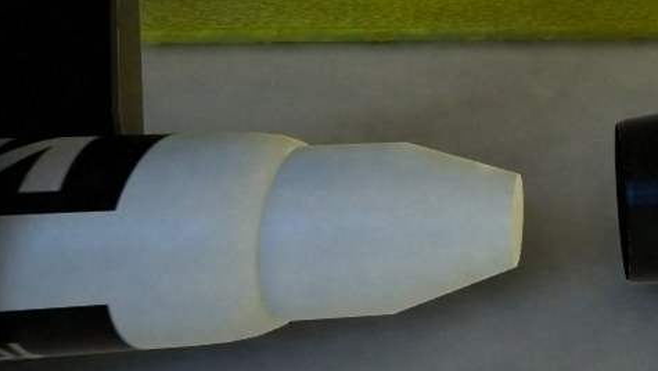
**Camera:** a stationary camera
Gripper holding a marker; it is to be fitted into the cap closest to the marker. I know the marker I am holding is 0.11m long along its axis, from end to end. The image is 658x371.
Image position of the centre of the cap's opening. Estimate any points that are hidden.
[624, 200]
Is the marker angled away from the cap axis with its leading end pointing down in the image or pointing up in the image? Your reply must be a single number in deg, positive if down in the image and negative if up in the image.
4.0
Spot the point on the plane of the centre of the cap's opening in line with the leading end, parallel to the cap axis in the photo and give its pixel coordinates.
[627, 206]
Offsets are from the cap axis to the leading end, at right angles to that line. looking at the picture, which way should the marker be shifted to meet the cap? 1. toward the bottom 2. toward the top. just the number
2
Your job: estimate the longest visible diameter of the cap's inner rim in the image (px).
158
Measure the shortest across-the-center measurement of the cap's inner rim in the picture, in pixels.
10
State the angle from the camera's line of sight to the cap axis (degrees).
86.2
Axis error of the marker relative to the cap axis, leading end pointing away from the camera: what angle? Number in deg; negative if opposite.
-3.9
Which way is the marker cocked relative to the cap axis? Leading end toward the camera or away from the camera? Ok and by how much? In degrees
3.9 deg toward
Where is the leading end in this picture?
[517, 219]
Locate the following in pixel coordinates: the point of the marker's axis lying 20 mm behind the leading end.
[278, 231]
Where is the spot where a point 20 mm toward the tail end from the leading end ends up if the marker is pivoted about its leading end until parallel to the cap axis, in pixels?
[271, 249]
